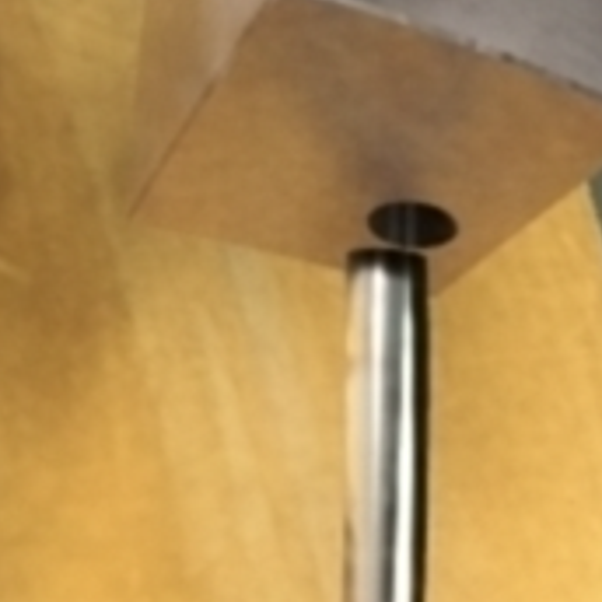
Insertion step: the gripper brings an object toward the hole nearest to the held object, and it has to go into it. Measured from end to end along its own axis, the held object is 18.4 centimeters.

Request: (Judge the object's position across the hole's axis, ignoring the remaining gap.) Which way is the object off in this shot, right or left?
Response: It's off to the left.
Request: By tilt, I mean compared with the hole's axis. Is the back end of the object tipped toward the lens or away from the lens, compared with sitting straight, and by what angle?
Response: Away from the lens, 18.9°
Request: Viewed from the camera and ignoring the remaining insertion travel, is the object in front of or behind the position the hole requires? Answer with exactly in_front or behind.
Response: in_front
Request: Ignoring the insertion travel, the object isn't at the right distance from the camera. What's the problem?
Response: It's too close to the camera.
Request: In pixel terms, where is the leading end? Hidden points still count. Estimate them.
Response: (386, 256)
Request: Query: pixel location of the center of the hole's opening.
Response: (412, 225)
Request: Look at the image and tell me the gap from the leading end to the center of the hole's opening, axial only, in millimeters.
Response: 5.6 mm
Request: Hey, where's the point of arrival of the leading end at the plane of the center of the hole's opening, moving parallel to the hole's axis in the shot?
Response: (386, 214)
